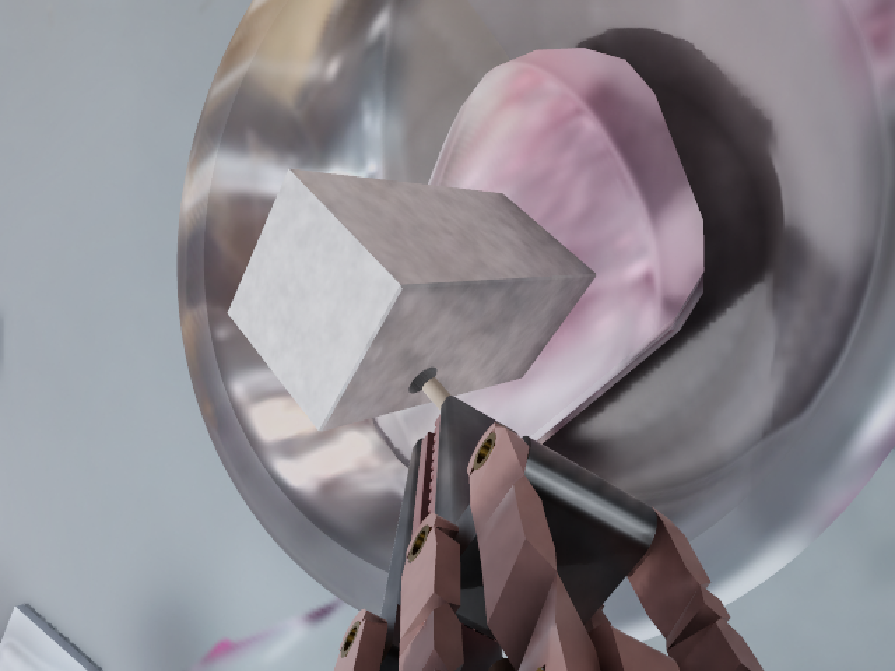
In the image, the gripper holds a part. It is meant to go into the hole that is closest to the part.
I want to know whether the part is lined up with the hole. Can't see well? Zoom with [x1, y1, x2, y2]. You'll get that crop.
[360, 310, 500, 450]
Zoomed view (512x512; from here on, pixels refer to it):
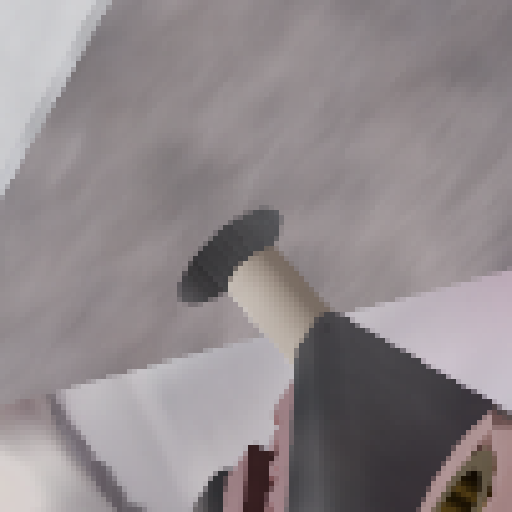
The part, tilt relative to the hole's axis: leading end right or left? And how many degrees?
0°
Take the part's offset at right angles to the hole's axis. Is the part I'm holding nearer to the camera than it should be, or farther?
It's nearer than it should be.
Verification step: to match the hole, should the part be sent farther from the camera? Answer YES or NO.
YES
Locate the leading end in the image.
(253, 271)
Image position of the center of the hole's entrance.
(230, 256)
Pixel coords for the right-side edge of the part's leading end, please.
(278, 249)
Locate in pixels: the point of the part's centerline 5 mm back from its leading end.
(295, 319)
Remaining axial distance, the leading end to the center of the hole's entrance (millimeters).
6 mm
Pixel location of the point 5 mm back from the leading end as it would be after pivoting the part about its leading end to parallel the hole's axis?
(296, 319)
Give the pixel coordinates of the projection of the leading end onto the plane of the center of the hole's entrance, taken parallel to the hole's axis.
(203, 215)
